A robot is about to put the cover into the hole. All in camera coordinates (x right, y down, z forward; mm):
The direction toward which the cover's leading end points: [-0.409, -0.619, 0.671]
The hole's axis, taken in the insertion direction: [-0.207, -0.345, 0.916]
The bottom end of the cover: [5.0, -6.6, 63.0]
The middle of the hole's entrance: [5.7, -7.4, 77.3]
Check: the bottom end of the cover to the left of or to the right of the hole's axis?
left
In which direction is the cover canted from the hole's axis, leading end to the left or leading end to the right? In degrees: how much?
13° left
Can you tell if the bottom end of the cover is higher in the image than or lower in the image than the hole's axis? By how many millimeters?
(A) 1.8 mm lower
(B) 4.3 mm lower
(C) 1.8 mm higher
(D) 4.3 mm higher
D
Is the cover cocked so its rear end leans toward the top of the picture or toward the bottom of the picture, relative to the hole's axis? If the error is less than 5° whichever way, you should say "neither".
down
